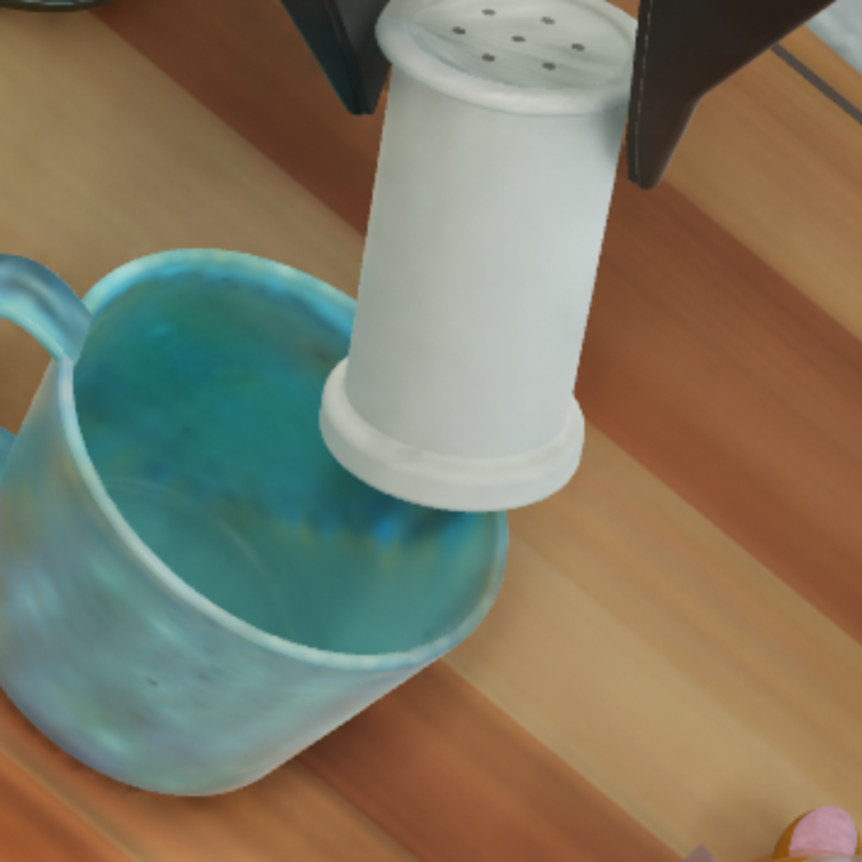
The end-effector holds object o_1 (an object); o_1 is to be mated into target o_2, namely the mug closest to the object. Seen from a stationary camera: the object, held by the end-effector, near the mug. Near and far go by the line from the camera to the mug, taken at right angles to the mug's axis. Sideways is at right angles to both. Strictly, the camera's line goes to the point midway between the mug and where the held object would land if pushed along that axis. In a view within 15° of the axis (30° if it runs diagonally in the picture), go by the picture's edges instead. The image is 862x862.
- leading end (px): (448, 440)
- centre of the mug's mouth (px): (291, 448)
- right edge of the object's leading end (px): (570, 483)
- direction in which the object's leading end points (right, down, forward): [-0.12, 0.84, 0.52]
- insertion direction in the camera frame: [-0.49, 0.59, 0.65]
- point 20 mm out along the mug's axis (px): (378, 344)
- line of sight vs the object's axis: 57.8 deg
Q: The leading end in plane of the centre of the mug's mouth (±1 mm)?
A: no
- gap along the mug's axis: 14.8 mm
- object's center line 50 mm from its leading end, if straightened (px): (698, 159)
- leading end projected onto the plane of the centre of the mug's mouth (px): (382, 514)
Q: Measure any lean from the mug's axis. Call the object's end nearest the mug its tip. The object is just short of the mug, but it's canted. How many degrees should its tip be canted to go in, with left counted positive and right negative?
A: +26.3°
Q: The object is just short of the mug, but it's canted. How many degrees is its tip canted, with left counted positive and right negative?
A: -26.3°
